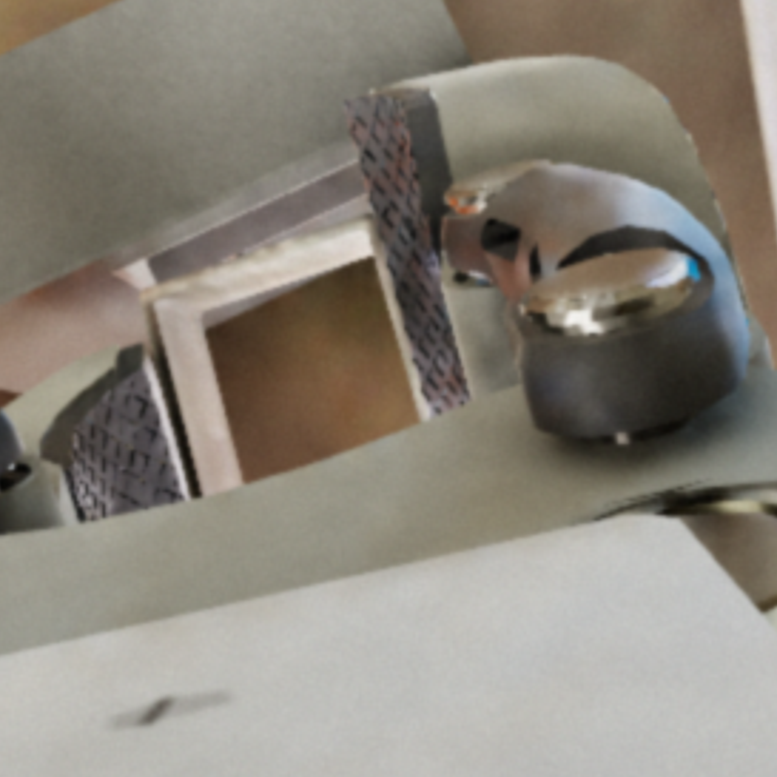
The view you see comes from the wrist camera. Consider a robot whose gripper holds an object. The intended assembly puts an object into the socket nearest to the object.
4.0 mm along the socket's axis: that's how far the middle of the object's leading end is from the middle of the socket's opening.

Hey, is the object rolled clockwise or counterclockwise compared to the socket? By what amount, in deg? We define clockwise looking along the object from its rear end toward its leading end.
8° counterclockwise

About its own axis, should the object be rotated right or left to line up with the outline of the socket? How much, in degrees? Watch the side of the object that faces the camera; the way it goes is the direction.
8° right

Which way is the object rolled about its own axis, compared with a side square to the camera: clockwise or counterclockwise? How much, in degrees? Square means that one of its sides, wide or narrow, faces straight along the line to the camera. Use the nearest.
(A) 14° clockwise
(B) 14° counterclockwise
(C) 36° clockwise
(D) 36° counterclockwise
B

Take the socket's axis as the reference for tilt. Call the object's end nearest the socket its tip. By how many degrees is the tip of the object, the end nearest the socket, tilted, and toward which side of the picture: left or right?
8° to the right

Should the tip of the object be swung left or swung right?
It should be swung left.

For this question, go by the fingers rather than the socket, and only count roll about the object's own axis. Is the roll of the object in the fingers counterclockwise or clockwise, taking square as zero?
Counterclockwise

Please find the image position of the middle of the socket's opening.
(259,225)

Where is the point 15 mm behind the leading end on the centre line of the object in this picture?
(314,400)

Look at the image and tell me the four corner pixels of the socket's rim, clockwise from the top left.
(123,269), (370,155), (382,186), (158,290)

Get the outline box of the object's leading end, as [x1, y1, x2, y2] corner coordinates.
[137, 210, 403, 304]

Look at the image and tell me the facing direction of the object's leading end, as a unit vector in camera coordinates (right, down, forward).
[-0.28, -0.94, 0.17]

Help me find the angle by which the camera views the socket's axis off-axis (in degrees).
77

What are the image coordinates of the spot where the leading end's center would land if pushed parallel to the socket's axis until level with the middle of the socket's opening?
(258,225)
